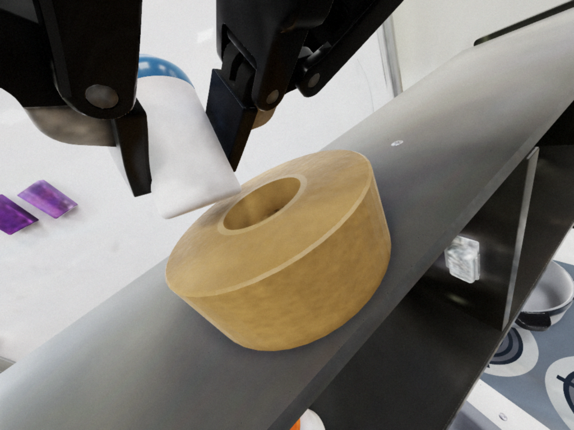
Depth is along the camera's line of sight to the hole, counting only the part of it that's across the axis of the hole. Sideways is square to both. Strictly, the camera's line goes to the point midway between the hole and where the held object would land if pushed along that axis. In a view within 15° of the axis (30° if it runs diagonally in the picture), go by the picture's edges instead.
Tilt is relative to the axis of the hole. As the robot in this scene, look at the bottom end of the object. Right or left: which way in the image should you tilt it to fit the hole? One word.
right

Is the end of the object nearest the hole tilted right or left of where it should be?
left

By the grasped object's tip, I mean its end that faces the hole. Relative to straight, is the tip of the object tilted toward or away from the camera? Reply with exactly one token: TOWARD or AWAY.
TOWARD

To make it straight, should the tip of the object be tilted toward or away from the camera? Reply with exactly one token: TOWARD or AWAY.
AWAY

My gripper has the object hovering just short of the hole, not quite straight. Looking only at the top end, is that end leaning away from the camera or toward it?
Away from the camera.

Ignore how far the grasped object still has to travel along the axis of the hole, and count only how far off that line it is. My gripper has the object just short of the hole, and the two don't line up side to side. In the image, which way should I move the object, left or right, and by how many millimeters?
Right, 20.0 mm

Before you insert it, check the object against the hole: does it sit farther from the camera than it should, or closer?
Farther
